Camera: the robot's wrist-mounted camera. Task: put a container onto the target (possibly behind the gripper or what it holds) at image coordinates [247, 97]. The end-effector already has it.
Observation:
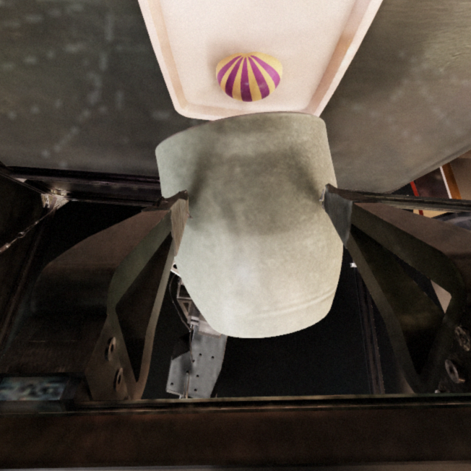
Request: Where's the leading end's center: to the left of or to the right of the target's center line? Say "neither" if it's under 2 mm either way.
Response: left

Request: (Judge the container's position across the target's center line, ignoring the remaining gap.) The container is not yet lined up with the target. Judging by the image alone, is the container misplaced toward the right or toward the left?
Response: Toward the left

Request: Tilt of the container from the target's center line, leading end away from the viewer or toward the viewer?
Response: toward

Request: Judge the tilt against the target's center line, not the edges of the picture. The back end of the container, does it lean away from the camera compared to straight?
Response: Yes

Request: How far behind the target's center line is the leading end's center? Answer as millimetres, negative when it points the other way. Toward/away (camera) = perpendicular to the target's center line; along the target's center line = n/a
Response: 2.9

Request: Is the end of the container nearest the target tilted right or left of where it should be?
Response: left
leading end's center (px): (240, 141)
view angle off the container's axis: 76°
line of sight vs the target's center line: 55°
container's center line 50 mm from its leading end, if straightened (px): (236, 208)
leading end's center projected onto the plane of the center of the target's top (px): (243, 99)
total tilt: 17°
